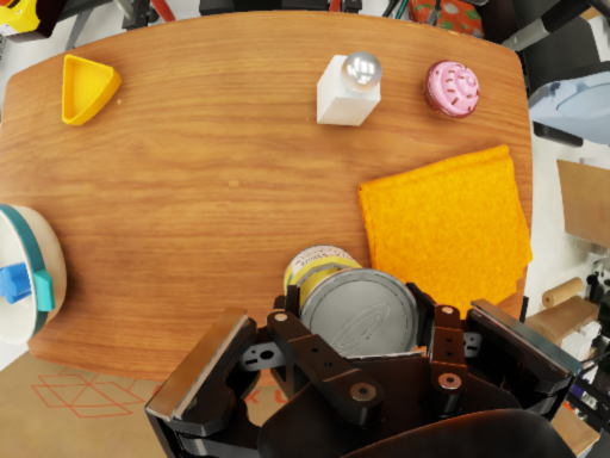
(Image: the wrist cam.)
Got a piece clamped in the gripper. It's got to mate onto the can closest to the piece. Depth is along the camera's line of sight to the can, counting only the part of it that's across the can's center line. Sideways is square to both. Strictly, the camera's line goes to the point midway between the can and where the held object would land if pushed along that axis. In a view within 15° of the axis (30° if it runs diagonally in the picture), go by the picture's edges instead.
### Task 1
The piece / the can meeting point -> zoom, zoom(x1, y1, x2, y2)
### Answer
zoom(230, 220, 450, 440)
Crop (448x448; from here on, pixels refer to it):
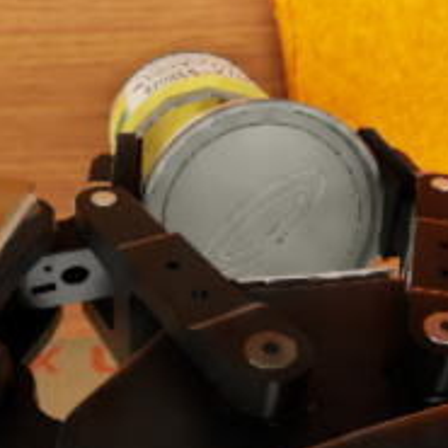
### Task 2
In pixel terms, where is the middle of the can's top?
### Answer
[210, 175]
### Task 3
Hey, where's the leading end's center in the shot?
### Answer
[256, 212]
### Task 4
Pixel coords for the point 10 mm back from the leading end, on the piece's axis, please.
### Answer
[263, 223]
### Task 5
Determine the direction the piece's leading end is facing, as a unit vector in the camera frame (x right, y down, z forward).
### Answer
[-0.01, 0.05, 1.00]
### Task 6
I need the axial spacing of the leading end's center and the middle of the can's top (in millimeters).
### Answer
35.3 mm
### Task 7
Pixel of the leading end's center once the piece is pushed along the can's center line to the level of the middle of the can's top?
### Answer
[230, 165]
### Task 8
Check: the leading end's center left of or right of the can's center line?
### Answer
Right
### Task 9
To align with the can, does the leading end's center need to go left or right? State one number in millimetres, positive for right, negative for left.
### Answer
-7.3
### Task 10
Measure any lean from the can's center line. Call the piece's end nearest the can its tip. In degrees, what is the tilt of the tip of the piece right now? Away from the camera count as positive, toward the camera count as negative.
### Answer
+12°
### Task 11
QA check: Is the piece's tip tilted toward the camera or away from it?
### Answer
The tip is tilted 12° away from the camera.
